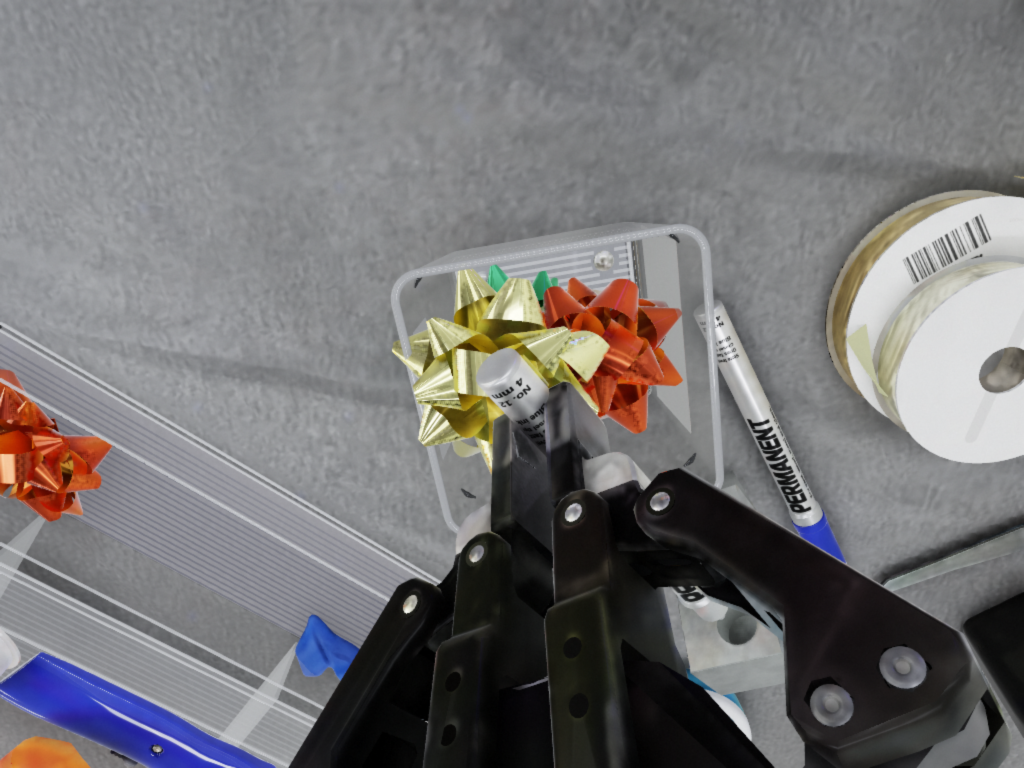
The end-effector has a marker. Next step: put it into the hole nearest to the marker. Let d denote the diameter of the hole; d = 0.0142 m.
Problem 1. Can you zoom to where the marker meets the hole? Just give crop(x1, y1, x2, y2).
crop(670, 580, 780, 690)
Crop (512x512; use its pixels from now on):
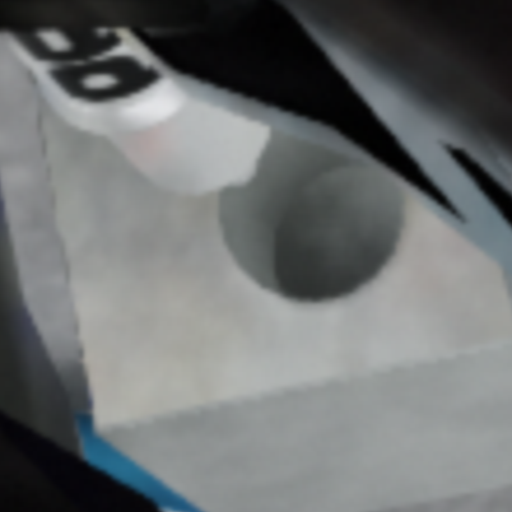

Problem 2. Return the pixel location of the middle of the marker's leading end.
[242, 171]

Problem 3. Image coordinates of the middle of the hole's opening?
[309, 206]

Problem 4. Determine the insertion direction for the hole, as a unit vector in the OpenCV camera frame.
[0.55, 0.55, 0.63]

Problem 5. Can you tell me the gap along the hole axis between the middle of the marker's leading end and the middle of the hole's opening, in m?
0.0045 m

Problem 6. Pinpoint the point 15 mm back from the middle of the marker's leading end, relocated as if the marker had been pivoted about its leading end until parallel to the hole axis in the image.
[169, 103]

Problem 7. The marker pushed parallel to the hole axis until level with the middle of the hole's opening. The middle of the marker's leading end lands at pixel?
[263, 190]

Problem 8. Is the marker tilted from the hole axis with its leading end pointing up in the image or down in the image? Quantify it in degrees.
Down, 7.3°

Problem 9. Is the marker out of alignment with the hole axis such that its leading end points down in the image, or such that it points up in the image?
Down

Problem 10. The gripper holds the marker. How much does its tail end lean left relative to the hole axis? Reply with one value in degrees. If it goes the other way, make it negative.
1.6

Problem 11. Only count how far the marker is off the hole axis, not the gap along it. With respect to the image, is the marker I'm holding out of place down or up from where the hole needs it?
up

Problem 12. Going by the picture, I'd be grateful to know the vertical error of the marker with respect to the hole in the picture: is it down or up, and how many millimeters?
Up, 1.9 mm
